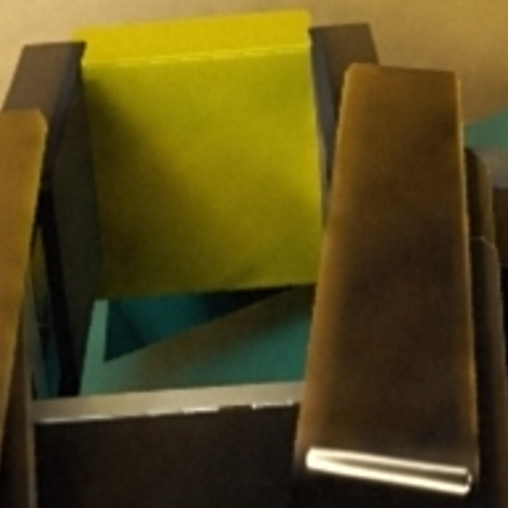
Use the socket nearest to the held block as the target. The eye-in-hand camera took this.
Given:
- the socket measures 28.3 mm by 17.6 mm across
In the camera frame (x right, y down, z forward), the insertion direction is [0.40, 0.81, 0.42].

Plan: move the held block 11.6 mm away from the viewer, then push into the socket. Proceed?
No. Tilt the held block's tail end 20 degrees to the left and 2 degrees toward the viewer, pivoting on its leading end. Then make that move, and slide it straight in.

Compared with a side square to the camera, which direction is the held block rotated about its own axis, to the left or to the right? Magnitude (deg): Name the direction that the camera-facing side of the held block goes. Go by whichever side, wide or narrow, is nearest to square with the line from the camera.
2 degrees left

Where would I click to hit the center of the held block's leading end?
(211, 267)

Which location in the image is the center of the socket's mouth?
(215, 280)

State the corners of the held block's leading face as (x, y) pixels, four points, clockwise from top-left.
(98, 251), (324, 232), (333, 284), (90, 303)

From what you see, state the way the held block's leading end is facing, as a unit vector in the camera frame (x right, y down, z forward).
[0.08, 0.93, 0.35]

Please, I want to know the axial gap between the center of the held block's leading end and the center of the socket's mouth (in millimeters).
7.4

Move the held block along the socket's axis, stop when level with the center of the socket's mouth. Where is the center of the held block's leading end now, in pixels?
(239, 320)

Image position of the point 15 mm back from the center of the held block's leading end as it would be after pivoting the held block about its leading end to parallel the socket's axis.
(153, 153)

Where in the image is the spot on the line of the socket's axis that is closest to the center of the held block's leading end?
(189, 229)

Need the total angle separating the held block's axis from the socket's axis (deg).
20
